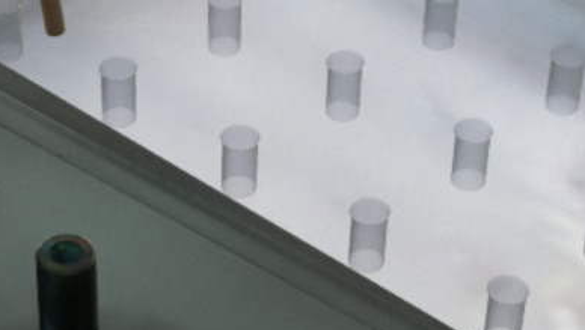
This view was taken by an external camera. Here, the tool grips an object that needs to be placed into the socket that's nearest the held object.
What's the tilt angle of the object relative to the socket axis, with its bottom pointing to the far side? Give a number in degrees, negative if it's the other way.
-10

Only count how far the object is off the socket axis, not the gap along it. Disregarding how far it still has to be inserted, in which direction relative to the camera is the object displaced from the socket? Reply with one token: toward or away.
away

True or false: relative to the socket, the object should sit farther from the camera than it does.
False

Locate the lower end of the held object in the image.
(56, 32)

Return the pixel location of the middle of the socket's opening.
(65, 252)

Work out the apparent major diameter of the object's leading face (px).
20

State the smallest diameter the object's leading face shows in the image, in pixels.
9

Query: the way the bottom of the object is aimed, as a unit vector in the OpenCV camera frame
[0.11, 0.82, 0.56]

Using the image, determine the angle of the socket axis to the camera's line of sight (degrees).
48

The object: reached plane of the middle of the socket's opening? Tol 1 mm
no

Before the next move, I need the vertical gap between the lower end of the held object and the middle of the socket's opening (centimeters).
3.44

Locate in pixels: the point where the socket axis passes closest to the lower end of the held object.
(56, 40)

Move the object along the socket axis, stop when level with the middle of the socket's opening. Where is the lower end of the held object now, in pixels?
(65, 244)
